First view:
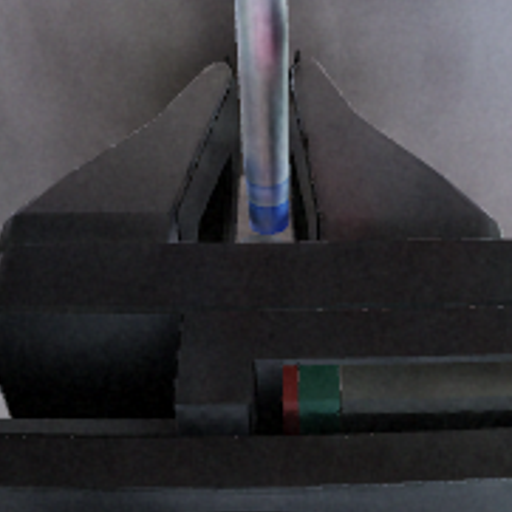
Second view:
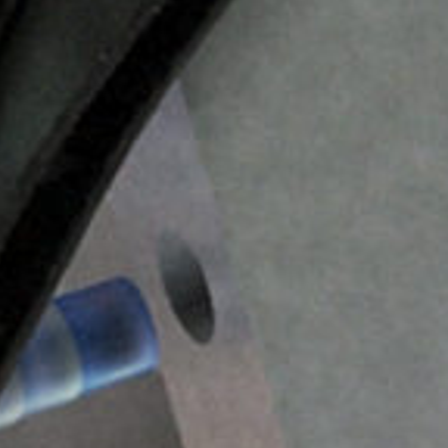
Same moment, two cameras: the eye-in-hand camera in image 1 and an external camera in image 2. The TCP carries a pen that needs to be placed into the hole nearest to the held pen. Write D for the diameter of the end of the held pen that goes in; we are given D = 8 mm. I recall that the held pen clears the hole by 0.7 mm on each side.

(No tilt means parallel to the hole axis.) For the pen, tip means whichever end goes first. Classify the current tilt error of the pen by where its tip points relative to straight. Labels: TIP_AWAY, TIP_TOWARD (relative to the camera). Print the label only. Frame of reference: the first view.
TIP_AWAY

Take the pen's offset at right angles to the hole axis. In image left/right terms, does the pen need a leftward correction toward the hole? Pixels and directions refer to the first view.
Yes

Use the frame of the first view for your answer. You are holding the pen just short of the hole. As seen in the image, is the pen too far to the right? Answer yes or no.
Yes

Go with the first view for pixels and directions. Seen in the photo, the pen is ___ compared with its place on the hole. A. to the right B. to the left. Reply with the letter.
A

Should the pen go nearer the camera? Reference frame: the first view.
Yes

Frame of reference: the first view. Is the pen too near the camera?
No

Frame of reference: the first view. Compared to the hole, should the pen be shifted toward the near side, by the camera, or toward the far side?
Toward the near side, 3.1 mm.
